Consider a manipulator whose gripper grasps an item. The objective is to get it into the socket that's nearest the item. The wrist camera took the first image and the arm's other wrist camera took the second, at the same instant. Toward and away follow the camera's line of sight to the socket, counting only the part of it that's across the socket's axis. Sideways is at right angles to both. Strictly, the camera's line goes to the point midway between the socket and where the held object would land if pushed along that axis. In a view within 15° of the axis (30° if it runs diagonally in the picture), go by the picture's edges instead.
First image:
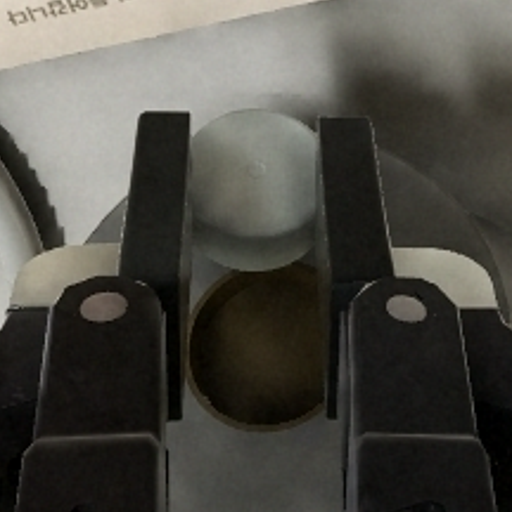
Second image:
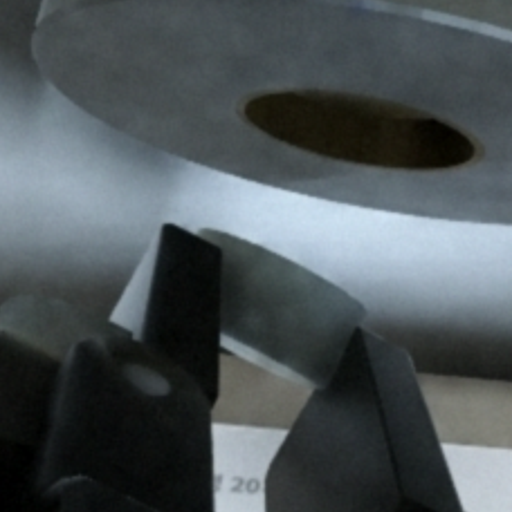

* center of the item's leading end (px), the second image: [281, 271]
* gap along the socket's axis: 13.8 mm
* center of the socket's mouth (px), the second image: [357, 133]
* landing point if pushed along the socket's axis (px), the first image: [274, 240]
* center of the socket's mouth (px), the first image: [268, 342]
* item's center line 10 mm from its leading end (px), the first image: [255, 170]
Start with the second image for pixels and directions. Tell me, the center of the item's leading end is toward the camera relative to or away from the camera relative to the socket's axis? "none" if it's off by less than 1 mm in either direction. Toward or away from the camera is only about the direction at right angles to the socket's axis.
away
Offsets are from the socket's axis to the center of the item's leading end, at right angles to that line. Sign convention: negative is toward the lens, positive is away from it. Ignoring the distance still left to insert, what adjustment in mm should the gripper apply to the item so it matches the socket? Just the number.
-15.6
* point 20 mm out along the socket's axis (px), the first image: [237, 295]
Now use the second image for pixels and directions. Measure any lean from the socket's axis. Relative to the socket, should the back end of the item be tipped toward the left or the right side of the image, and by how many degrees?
Toward the right side, 14.0 degrees
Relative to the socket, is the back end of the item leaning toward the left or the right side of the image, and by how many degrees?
Toward the left side, 14.0 degrees
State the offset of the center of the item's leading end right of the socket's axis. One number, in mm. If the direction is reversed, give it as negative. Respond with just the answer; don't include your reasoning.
-5.3
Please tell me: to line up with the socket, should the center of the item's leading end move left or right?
right
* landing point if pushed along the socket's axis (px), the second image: [304, 159]
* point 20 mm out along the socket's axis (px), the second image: [322, 319]
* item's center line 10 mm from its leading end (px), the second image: [244, 351]
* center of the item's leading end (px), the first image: [254, 204]
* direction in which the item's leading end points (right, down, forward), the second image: [0.45, -0.85, 0.28]
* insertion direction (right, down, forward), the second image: [0.22, -0.92, 0.32]
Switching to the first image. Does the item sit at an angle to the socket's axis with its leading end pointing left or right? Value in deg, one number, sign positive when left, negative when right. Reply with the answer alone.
13.6
